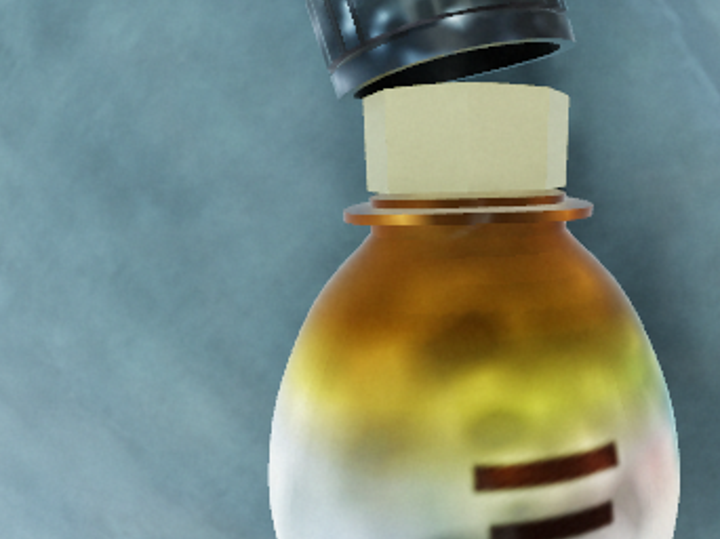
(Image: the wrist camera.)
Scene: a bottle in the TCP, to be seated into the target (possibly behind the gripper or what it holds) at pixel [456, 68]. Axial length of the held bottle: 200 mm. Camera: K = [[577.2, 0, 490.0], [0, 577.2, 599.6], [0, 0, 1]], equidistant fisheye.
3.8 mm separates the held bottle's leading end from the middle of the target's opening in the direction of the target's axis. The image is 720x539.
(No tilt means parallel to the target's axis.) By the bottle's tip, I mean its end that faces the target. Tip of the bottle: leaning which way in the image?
Right
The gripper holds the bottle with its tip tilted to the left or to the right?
The tip is tilted to the right.
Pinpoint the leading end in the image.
(466, 91)
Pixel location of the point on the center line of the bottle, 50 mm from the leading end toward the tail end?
(472, 427)
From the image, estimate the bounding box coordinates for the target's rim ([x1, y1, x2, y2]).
[354, 41, 560, 98]
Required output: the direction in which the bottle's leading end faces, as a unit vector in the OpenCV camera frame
[0.00, -0.71, -0.70]
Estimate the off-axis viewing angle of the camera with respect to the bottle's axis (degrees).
84.2 degrees
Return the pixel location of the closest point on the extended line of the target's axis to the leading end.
(464, 93)
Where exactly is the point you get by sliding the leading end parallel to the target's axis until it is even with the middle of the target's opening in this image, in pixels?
(458, 65)
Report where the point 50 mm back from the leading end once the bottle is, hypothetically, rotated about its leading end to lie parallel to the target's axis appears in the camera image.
(549, 417)
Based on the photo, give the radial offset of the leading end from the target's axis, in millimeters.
2.3 mm
